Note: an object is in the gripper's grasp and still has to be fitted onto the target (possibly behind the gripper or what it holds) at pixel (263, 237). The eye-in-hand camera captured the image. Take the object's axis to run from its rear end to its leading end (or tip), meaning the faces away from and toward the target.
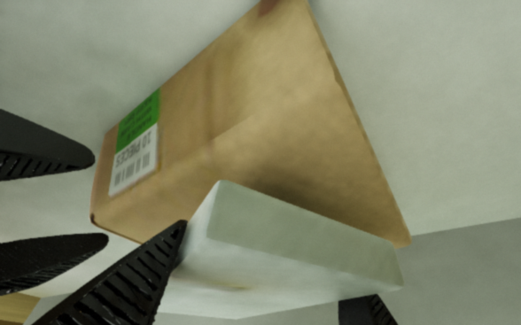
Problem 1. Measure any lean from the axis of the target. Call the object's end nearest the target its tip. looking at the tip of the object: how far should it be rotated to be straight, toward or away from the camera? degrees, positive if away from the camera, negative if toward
+5°

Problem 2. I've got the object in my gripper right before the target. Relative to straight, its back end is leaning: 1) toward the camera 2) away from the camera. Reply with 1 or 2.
2

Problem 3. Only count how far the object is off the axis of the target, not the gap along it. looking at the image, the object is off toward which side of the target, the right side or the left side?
the left side

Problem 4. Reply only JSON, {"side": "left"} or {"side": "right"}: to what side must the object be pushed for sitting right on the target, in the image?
{"side": "right"}

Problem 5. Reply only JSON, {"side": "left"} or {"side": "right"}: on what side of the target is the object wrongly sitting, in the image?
{"side": "left"}
